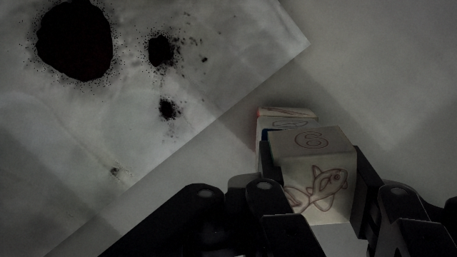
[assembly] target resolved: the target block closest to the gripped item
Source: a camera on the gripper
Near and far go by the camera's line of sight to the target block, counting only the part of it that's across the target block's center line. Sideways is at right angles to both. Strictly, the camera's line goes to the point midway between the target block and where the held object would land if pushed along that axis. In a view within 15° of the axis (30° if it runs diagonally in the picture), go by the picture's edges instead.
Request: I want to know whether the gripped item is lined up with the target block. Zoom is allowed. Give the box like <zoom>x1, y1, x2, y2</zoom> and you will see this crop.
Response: <zoom>240, 110, 380, 250</zoom>
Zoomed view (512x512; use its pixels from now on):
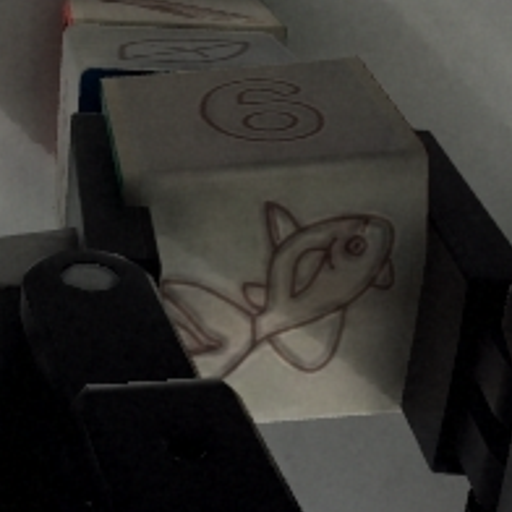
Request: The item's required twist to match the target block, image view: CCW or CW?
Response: CW
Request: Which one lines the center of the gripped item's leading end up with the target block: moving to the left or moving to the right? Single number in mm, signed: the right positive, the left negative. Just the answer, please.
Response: -4
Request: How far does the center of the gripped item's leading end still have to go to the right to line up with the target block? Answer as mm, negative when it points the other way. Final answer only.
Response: -4
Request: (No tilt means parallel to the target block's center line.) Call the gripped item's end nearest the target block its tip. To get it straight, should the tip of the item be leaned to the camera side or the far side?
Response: Lean it 6° to the far side.
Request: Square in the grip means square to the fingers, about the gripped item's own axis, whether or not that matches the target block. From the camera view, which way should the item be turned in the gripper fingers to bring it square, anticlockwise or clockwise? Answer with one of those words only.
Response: clockwise
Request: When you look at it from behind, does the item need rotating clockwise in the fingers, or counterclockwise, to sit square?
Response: clockwise
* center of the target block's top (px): (195, 190)
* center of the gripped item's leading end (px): (231, 180)
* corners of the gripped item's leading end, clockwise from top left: (99, 75), (356, 53), (357, 281), (114, 300)
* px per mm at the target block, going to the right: 8.3
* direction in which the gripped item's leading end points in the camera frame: [0.01, -0.33, 0.94]
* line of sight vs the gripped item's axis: 25 degrees
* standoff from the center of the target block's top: 2 mm
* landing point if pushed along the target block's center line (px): (229, 176)
